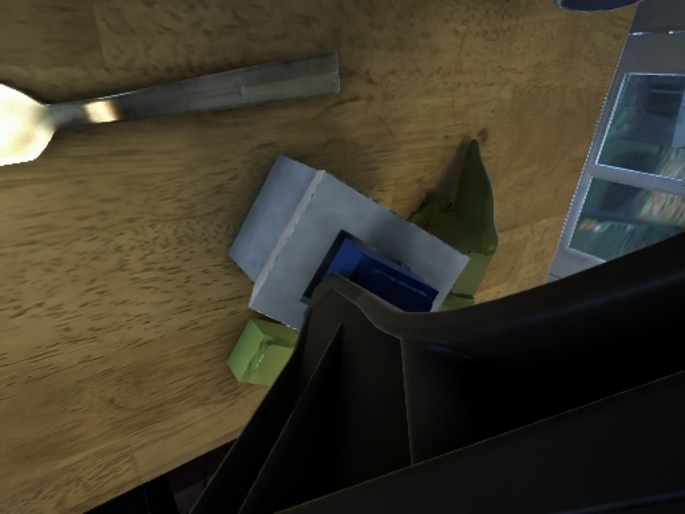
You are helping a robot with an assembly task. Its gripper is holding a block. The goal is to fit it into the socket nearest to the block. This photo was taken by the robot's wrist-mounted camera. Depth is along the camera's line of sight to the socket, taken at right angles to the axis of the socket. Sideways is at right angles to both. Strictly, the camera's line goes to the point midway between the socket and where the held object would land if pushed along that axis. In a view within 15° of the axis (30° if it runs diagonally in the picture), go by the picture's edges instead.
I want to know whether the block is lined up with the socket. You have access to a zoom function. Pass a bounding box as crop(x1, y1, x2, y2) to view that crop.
crop(250, 190, 470, 410)
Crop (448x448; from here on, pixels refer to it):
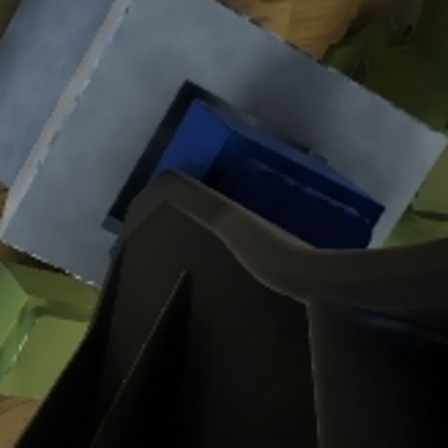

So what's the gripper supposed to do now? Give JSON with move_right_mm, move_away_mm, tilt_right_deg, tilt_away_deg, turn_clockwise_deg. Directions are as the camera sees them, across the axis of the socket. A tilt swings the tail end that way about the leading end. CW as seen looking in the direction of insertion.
{"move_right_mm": 0.2, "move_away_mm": -0.6, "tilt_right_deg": -4, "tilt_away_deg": -8, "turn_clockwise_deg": 1}

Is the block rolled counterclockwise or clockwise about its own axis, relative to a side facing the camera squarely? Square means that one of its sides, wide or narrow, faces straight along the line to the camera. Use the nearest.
Counterclockwise

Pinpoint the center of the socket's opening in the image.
[215, 192]

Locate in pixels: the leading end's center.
[224, 210]

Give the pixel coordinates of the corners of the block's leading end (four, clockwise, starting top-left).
[194, 96], [335, 169], [251, 310], [107, 253]

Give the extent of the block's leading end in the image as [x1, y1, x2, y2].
[107, 96, 335, 310]

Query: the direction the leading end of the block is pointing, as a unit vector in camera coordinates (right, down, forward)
[-0.27, -0.30, 0.92]

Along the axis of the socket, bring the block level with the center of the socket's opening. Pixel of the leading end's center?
[216, 195]
